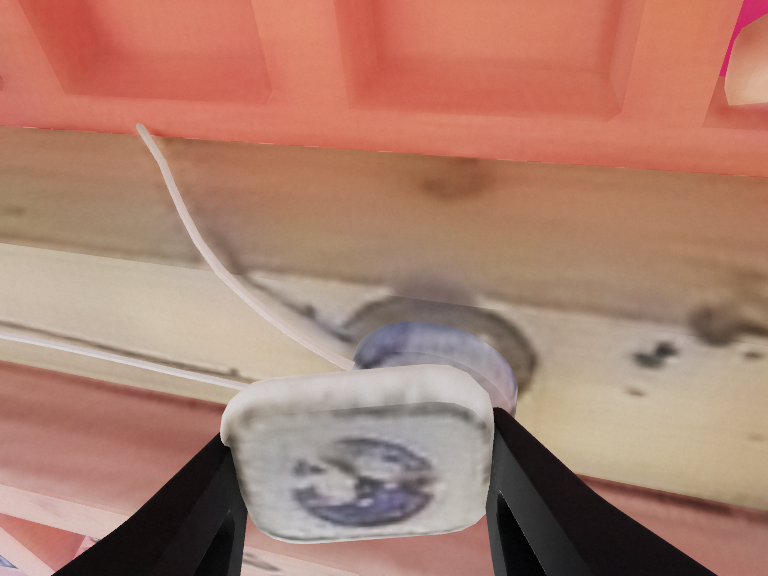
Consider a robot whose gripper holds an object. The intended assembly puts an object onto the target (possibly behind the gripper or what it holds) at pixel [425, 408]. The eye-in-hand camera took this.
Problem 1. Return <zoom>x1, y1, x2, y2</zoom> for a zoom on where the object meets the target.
<zoom>200, 140, 610, 550</zoom>
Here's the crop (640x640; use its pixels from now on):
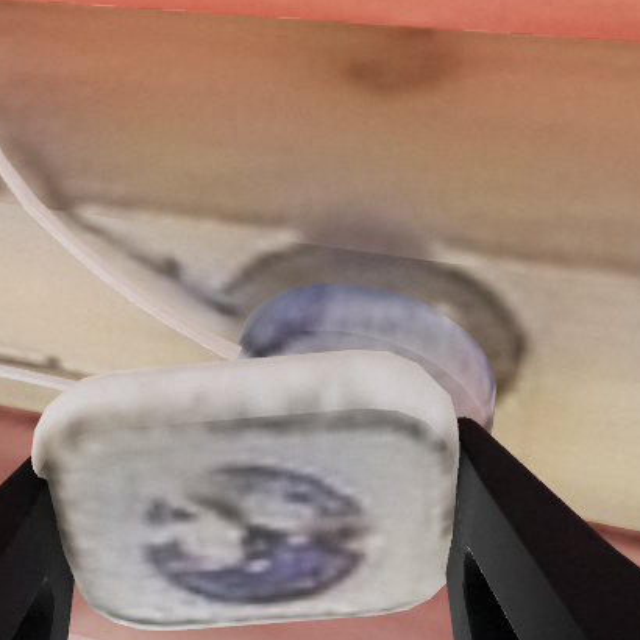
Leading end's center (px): (255, 461)
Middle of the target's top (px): (351, 419)
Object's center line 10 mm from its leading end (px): (254, 533)
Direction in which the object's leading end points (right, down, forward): [-0.02, -0.60, 0.80]
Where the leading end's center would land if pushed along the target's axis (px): (282, 373)

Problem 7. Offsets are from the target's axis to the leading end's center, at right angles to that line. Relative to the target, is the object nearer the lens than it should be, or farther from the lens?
Nearer

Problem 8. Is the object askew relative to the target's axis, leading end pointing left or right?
Left

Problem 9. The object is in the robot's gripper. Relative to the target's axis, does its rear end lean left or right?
Right

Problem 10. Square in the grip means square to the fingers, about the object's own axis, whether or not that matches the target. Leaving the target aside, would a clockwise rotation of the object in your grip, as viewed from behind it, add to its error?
No

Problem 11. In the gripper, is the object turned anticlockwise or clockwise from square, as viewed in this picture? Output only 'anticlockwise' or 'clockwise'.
anticlockwise

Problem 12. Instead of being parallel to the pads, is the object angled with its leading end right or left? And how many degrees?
0°

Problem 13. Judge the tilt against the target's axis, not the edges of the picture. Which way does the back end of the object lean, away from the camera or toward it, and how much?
Toward the camera, 12 degrees.

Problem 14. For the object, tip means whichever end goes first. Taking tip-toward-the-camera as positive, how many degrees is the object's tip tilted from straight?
-12 degrees
